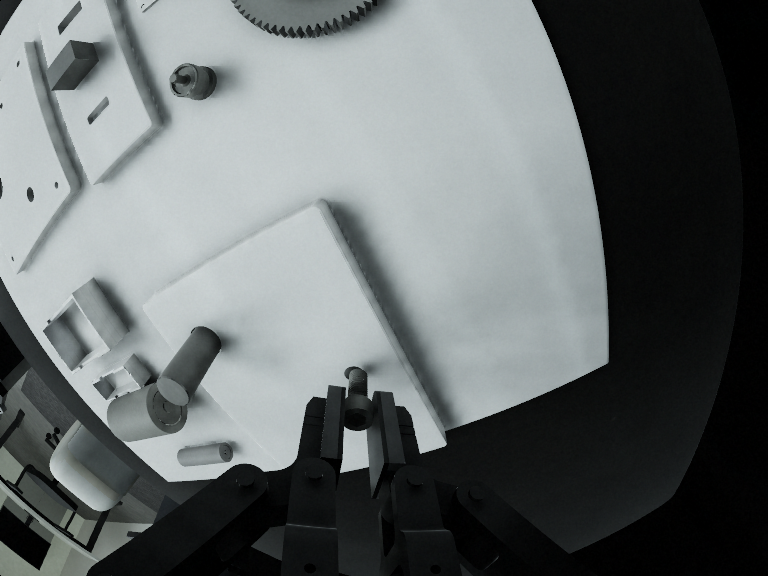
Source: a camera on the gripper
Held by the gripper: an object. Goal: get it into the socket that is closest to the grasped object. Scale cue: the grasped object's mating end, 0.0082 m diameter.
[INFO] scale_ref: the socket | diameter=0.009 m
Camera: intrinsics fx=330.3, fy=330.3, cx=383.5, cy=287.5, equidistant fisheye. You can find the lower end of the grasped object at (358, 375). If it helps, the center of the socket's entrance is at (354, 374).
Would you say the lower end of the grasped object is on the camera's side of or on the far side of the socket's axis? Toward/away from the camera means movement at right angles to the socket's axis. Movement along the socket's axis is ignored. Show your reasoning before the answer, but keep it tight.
Leading end at (358, 375), socket at (354, 374)
Gap along the axis ≈ 4.6 mm
Pushed straight in, it lands at (358, 368)
Its miss has a component of 5.7 px towards the camera
Scale that way ≈ 1.63 px/mm
Offset = 5.7 / 1.63 = 3.5 mm
Answer: camera's side

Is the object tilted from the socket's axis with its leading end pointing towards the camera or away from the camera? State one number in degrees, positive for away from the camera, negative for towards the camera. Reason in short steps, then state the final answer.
Leading end at (358, 375)
20 mm back along its center line: (357, 405)
If it were straight, that would be at (356, 408)
The difference has a component of 2.5 px towards the camera
At about 1.68 px/mm, that's 2.5 / 1.68 = 1.5 mm
Its tail end leans asin(1.5 / 20) = 4° that way, so its leading end points away from the camera
Answer: 4
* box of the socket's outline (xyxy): [344, 366, 363, 381]
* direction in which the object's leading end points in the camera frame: [-0.05, -0.38, 0.92]
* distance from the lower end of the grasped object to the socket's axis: 4.0 mm
